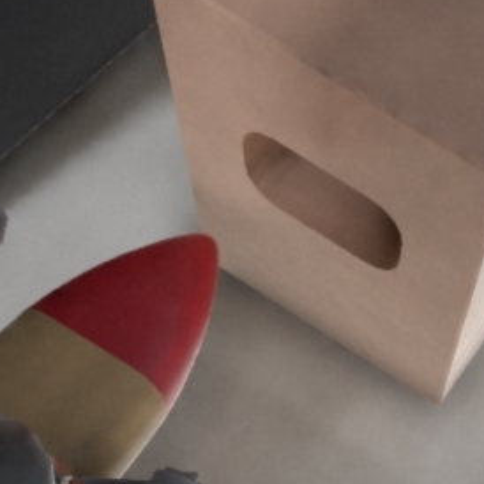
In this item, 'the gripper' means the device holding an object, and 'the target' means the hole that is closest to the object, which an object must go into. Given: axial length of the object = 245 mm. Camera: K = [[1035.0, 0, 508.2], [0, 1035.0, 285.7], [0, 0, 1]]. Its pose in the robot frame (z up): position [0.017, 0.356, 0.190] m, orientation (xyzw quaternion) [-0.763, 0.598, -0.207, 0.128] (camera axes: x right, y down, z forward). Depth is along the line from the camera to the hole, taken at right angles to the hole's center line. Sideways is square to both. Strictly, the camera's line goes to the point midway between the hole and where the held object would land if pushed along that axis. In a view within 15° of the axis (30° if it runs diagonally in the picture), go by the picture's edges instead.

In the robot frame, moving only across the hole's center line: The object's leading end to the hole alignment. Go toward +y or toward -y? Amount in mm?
-y, 9 mm
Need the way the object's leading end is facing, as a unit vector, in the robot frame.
[0.95, -0.30, -0.08]
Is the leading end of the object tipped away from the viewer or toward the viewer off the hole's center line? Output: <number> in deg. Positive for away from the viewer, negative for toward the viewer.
+5
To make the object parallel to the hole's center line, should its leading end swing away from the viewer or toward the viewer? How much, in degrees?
toward, 5°
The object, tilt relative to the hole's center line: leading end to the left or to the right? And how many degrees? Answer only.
0°
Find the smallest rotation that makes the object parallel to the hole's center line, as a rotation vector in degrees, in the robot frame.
[-2, -5, -2]
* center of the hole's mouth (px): (321, 203)
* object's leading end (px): (209, 240)
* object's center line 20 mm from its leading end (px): (120, 337)
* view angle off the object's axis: 66°
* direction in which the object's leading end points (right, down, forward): [0.47, -0.70, 0.54]
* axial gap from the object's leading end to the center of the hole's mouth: 15 mm
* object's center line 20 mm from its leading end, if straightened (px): (118, 340)
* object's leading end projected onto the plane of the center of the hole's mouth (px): (271, 172)
